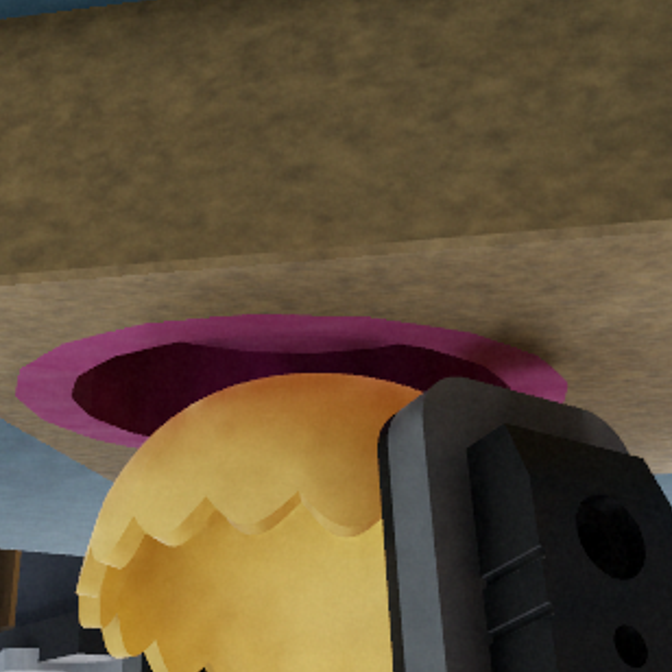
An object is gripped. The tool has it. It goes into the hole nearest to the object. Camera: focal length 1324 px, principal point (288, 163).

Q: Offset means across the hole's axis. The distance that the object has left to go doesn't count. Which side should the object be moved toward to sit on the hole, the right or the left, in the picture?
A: left
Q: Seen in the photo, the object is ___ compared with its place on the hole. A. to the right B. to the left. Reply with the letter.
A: A
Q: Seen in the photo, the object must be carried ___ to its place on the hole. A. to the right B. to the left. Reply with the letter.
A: B
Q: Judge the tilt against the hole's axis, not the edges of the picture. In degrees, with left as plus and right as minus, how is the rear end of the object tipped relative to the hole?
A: +4°
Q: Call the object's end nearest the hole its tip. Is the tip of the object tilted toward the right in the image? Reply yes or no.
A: yes
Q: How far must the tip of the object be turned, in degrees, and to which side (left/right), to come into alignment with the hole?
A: 4 degrees, left
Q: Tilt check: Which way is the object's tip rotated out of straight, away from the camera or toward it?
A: The tip is rotated 15° away from the camera.
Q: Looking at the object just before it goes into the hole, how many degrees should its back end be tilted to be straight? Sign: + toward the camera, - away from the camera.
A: -15°
